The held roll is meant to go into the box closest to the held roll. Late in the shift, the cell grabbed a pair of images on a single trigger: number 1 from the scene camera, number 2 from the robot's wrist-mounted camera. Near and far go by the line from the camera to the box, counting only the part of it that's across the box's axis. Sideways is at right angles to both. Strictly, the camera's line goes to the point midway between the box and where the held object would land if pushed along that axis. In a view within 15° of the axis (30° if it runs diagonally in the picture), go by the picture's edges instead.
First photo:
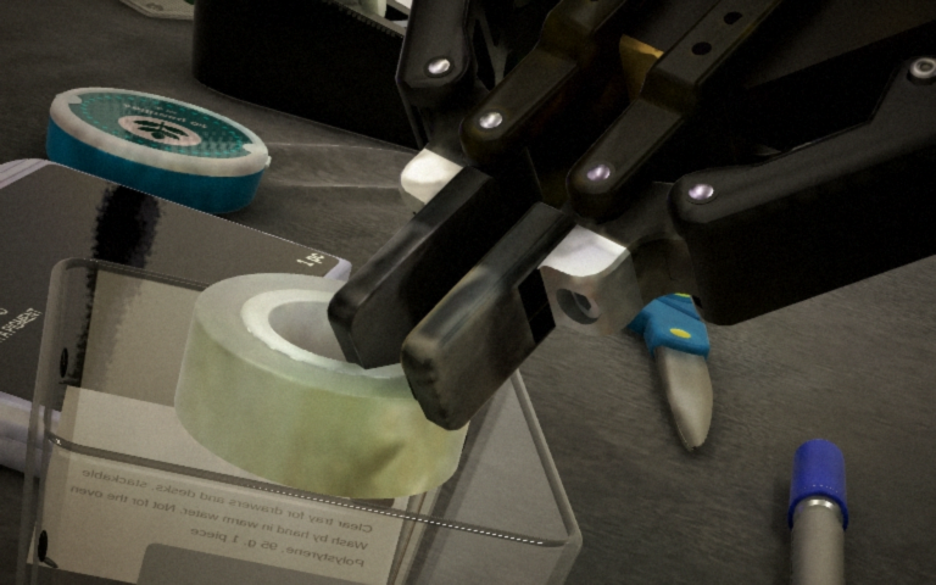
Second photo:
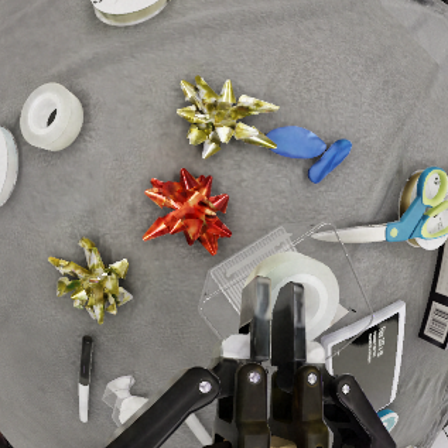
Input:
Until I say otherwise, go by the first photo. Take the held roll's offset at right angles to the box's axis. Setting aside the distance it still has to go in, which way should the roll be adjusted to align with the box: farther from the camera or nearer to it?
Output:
Farther
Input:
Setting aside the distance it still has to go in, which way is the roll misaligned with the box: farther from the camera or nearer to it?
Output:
Nearer
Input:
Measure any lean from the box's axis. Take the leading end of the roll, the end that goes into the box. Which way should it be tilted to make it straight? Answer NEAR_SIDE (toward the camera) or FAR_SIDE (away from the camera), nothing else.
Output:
NEAR_SIDE
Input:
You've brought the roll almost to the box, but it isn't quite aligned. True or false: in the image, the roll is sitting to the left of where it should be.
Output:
False
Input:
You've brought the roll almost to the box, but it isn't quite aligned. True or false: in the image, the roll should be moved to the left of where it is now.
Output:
True
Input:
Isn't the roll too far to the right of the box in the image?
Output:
Yes
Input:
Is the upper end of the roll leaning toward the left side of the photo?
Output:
Yes
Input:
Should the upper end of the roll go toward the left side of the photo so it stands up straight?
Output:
No
